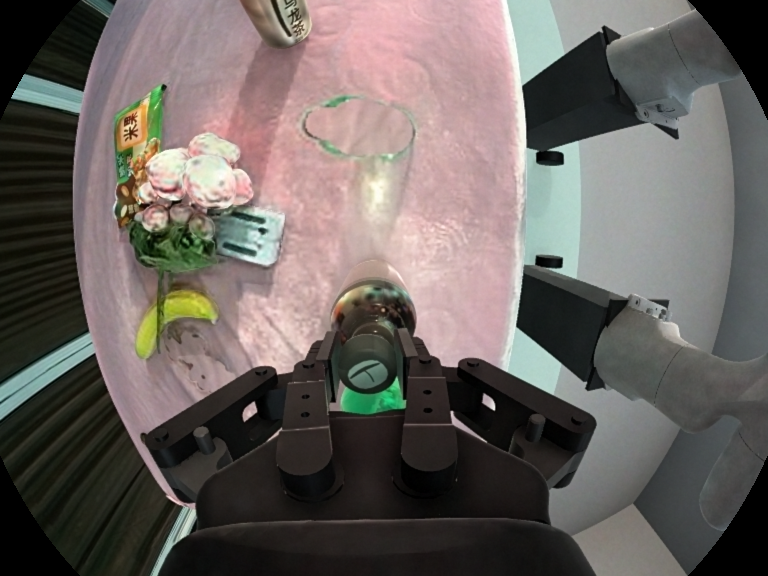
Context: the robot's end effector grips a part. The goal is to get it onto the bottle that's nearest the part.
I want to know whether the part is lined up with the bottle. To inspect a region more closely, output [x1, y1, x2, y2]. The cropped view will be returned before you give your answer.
[310, 290, 410, 390]
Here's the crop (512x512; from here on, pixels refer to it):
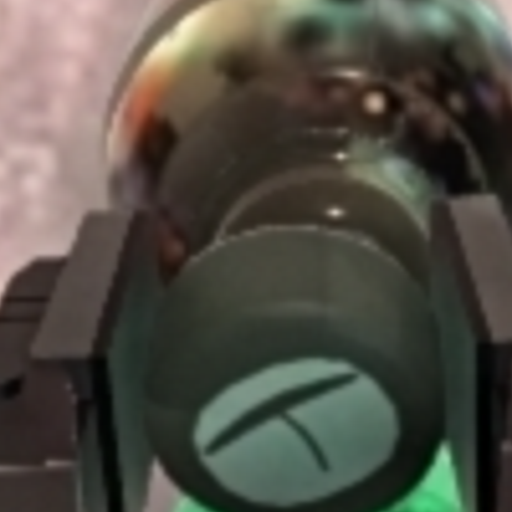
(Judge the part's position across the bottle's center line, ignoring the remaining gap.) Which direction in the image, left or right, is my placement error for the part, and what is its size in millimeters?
Left, 3.0 mm
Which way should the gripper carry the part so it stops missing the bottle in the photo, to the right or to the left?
It should carry it to the right.
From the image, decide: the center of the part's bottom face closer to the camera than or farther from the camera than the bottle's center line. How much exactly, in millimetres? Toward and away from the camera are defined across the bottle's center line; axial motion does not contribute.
3.0 mm closer
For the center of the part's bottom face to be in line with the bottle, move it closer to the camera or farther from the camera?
farther
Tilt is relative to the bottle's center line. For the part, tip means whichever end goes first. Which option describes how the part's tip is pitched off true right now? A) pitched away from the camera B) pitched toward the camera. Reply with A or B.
B
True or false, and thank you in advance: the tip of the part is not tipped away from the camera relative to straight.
True
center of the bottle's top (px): (322, 309)
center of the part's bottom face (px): (295, 339)
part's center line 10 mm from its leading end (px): (297, 399)
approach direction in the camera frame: [-0.06, -0.24, 0.97]
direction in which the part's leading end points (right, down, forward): [-0.06, -0.38, 0.92]
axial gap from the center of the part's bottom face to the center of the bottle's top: 12.8 mm
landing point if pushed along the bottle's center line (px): (295, 286)
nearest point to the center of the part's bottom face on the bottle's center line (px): (325, 364)
